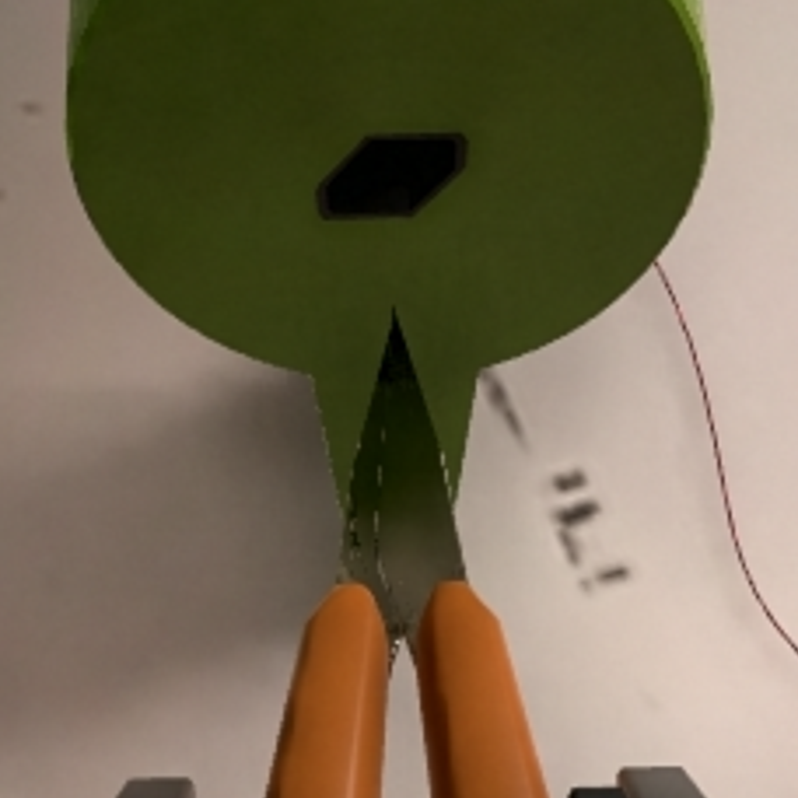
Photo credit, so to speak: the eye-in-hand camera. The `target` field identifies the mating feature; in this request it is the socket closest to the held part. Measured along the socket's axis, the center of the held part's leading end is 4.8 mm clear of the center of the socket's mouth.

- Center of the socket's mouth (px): (390, 177)
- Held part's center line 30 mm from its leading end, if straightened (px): (405, 680)
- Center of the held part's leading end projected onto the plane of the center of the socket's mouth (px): (391, 262)

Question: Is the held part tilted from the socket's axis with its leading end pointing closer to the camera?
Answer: No

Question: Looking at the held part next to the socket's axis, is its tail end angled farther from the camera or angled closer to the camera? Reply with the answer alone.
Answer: Closer

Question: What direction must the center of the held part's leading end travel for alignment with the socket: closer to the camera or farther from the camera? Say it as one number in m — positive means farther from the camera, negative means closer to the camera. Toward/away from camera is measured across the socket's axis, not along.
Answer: -0.0081
